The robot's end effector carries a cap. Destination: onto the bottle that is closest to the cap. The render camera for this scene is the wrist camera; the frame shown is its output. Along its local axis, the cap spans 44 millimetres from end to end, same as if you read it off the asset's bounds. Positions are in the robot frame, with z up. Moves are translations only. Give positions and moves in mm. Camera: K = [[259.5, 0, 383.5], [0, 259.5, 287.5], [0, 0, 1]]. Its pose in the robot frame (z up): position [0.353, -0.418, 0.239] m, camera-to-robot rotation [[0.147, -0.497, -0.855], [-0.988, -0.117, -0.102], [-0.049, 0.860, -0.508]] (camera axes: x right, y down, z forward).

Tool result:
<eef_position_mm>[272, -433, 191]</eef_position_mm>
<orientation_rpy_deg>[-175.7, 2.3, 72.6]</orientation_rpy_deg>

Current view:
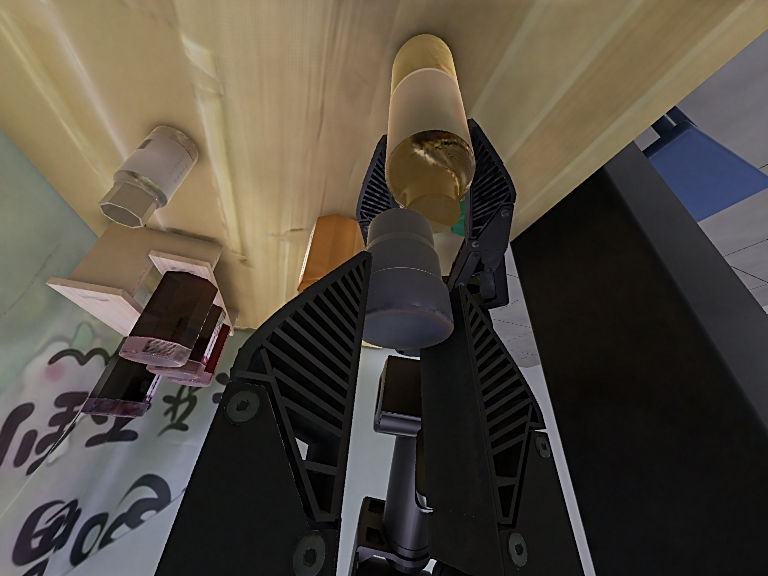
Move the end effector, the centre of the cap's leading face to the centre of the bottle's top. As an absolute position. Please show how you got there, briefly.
Now at [272, -433, 191]
Move by [-1, -15, -15]
x: 272 - 1 = 271
y: -433 - 15 = -448
z: 191 - 15 = 176
Final answer: [271, -448, 176]
